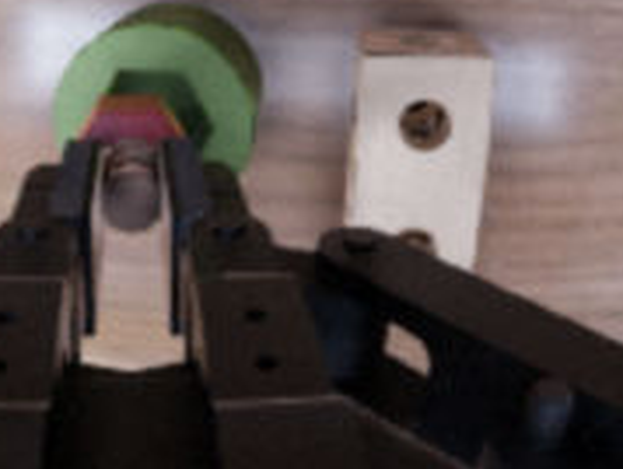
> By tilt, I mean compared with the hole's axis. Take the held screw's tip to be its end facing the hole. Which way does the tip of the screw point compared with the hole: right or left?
Left

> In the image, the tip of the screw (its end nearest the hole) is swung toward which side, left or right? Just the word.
left

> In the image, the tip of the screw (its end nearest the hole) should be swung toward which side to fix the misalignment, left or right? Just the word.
right

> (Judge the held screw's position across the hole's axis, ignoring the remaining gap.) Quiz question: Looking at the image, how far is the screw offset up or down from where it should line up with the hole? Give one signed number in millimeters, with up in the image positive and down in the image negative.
-2.5 mm

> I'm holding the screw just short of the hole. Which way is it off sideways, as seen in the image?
Left.

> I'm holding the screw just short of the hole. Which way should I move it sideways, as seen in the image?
Right.

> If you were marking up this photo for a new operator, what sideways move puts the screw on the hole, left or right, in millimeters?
Right, 3.1 mm
